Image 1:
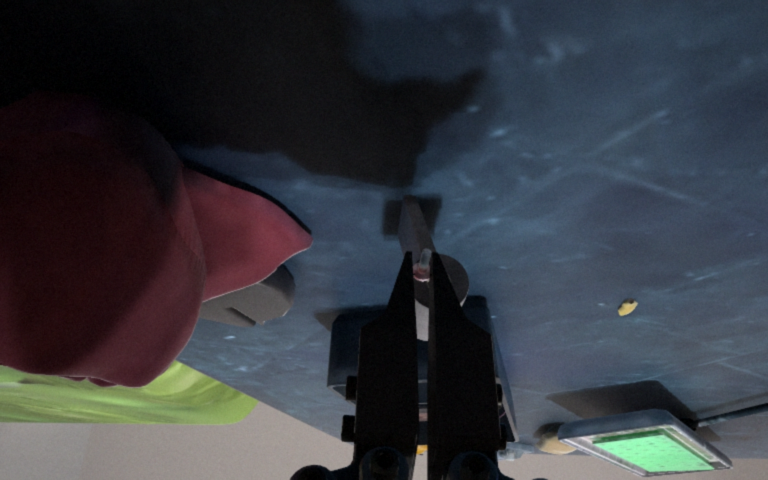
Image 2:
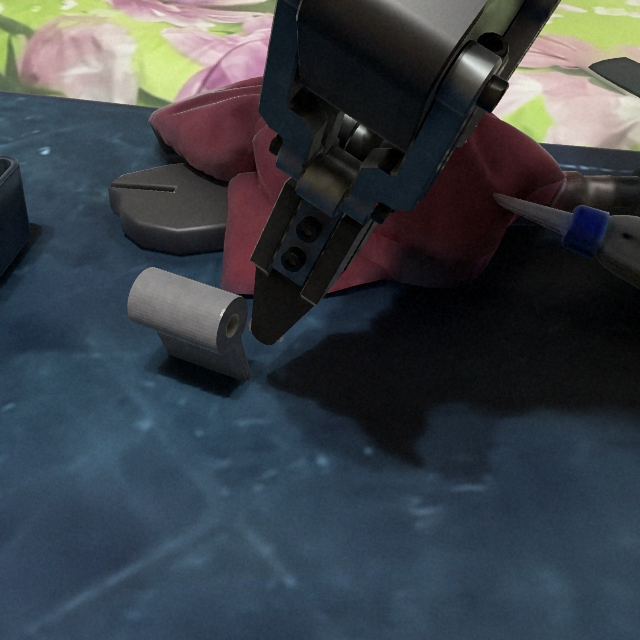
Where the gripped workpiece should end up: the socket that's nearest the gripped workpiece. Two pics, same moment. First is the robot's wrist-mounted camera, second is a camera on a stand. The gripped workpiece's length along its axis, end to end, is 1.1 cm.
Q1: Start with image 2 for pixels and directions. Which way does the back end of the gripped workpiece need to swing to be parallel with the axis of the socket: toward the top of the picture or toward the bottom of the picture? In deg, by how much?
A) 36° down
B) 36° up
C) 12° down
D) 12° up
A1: D
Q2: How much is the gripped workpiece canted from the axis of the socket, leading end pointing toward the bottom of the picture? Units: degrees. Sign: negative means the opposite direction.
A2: -12
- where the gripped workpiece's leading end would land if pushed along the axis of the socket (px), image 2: (242, 316)
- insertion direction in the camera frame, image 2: [-0.90, -0.30, 0.32]
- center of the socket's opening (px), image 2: (232, 325)
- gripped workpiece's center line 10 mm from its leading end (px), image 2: (280, 337)
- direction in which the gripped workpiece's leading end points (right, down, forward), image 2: [-0.84, -0.50, 0.20]
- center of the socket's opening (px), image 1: (438, 281)
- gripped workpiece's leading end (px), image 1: (421, 275)
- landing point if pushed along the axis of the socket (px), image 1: (420, 279)
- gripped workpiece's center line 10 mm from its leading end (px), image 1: (426, 253)
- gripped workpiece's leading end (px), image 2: (251, 319)
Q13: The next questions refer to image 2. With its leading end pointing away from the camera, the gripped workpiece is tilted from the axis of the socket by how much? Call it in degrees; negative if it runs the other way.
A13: -7
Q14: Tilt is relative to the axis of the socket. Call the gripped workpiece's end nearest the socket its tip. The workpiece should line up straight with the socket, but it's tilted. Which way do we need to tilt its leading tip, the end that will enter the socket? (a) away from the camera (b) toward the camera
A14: a
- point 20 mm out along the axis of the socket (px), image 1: (448, 252)
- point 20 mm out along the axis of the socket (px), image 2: (295, 347)
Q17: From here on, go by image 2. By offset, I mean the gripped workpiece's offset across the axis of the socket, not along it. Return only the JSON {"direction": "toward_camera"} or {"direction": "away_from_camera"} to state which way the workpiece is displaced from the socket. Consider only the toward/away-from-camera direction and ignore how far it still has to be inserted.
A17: {"direction": "away_from_camera"}
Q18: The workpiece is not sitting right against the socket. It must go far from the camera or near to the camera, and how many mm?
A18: Near to the camera, by 4 mm.
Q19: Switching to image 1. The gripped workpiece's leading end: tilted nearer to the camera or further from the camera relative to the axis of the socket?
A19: nearer
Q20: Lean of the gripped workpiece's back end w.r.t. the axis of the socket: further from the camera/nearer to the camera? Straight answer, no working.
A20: further
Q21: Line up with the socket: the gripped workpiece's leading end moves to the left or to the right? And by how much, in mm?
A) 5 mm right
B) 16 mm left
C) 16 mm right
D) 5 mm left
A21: A
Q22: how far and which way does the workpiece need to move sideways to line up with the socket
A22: 5 mm right
